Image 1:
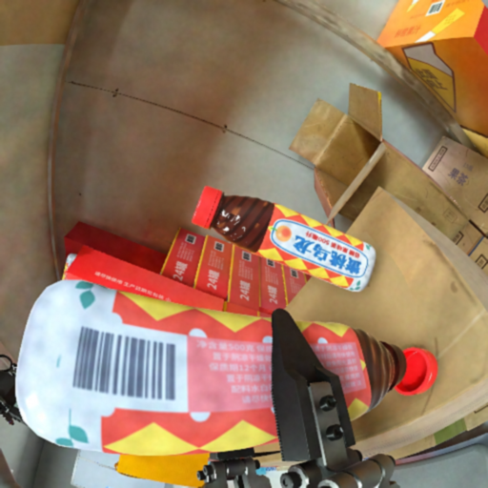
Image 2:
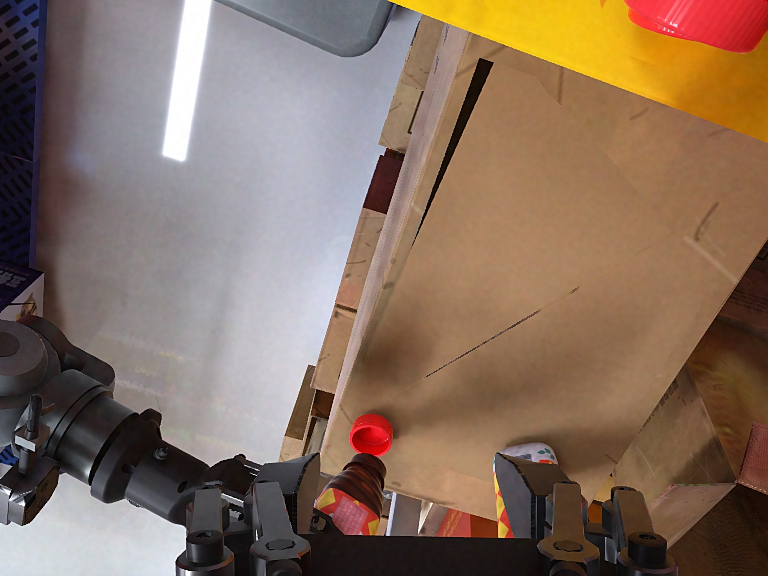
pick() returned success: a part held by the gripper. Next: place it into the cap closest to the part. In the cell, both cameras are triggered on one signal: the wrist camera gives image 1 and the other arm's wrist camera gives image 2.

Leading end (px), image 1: (386, 366)
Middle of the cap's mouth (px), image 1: (409, 371)
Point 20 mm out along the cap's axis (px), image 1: (395, 370)
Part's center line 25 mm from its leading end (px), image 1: (367, 370)
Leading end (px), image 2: (368, 468)
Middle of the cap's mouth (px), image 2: (370, 441)
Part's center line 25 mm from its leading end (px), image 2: (359, 487)
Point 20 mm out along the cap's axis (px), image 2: (367, 456)
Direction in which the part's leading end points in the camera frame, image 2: [0.31, -0.44, 0.84]
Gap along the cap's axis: 31.8 mm
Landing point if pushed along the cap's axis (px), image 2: (372, 443)
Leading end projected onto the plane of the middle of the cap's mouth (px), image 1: (409, 367)

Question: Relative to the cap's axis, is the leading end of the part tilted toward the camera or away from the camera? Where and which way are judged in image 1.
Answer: Away

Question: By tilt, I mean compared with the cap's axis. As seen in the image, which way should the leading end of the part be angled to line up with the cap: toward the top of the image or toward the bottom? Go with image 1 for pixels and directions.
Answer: bottom

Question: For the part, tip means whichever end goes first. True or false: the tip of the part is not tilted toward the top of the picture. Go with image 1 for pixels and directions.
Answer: False

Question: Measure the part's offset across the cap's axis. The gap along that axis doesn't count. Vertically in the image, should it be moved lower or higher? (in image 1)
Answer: Lower

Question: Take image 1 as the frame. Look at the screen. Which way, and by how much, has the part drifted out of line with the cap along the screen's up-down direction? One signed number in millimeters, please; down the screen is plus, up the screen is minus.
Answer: -2.9 mm

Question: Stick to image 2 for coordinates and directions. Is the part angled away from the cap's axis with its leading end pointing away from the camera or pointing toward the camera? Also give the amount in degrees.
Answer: Away, 1°

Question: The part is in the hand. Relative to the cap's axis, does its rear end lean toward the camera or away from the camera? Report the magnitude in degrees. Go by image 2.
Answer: Toward, 1°

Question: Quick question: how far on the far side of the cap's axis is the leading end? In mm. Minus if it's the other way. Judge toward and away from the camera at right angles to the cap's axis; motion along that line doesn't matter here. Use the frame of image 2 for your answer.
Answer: 1.5

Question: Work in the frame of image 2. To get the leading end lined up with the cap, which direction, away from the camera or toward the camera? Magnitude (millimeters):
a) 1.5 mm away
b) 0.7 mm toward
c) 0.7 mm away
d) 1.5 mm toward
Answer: d
